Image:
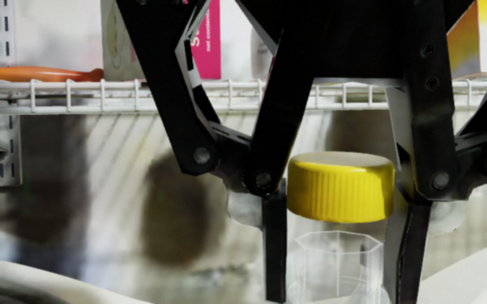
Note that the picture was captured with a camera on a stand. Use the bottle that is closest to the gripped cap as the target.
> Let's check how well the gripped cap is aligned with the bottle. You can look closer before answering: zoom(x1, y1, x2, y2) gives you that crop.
zoom(280, 140, 420, 280)
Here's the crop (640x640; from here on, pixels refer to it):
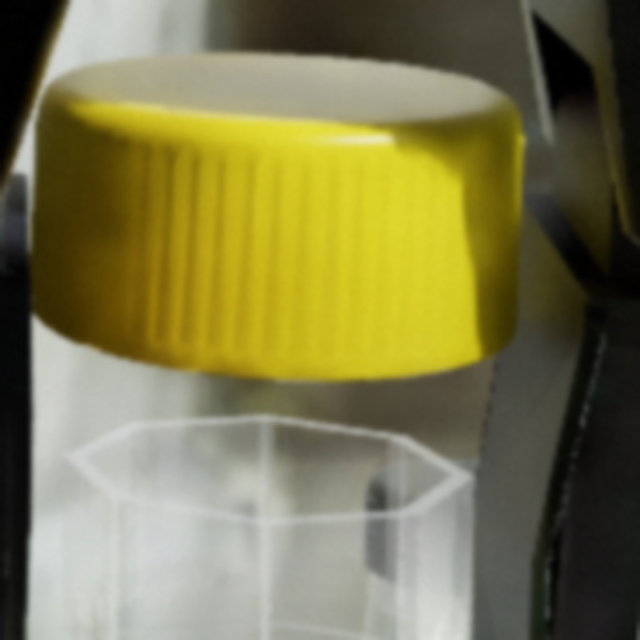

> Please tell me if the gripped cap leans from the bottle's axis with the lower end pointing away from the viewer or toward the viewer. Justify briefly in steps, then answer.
Lower end at (267,313)
10 mm back along its center line: (272,178)
If it were straight, that would be at (269,177)
The difference has a component of 1.2 px toward the viewer
At about 1.94 px/mm, that's 1.2 / 1.94 = 0.6 mm
Its upper end leans asin(0.6 / 10) = 3° that way, so its lower end points away from the viewer
Answer: away

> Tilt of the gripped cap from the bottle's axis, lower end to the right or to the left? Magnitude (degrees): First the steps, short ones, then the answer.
Lower end at (267,313)
10 mm back along its center line: (272,178)
If it were straight, that would be at (269,177)
The difference has a component of 2.8 px to the right
At about 14.07 px/mm, that's 2.8 / 14.07 = 0.2 mm
Its upper end leans asin(0.2 / 10) = 1° that way, so its lower end points to the left
Answer: left, 1°

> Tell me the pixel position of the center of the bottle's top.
(265,464)

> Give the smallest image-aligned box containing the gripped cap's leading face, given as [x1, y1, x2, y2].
[28, 256, 514, 382]

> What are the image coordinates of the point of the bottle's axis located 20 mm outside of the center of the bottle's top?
(269,193)

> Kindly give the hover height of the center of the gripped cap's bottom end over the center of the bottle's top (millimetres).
11.1 mm

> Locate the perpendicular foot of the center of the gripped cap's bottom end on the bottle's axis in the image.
(267,315)

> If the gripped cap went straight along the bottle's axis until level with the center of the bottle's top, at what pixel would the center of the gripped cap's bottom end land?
(265,461)
